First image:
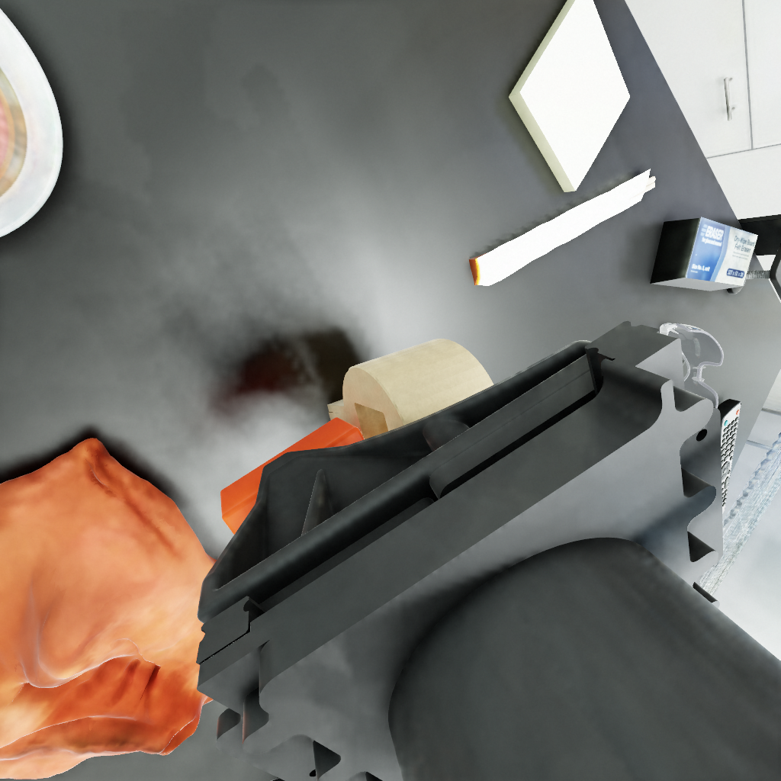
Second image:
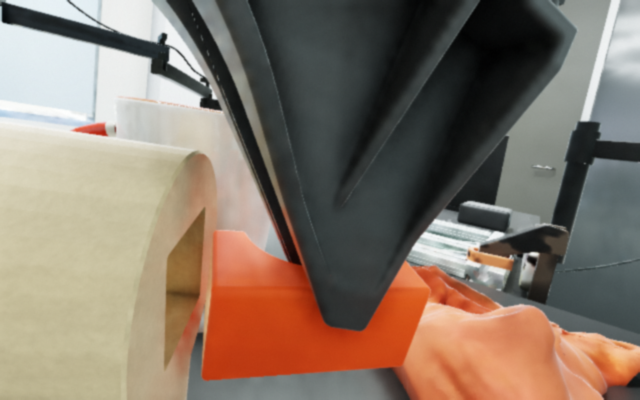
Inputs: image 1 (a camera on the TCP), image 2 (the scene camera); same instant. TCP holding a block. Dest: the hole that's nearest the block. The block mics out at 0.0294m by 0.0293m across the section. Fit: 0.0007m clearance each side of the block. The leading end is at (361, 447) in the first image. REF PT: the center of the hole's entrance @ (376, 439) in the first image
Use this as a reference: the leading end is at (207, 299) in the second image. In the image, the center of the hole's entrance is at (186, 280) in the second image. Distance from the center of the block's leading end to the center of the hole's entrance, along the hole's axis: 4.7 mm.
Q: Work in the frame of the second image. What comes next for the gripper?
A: Tilt the block's tail end 6 deg toward the bottom of the picture and 11 deg to the near side, pivoting on its leading end. Twist it 2 deg clockwise, as seen from its tail end. Move the block 4.2 mm toward the top of the picture and 7.8 mm to the near side. Then slide it straight in.
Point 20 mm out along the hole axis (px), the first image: (334, 457)
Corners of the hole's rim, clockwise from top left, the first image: (353, 402), (383, 412), (401, 481), (370, 461)
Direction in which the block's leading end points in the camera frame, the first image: [0.79, -0.51, 0.33]
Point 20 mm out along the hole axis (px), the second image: (264, 289)
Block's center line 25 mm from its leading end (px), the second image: (294, 299)
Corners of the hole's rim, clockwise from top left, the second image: (205, 205), (199, 295), (163, 374), (166, 257)
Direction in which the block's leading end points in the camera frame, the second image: [-0.94, -0.09, -0.32]
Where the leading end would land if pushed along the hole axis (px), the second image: (190, 297)
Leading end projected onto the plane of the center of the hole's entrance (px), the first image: (370, 443)
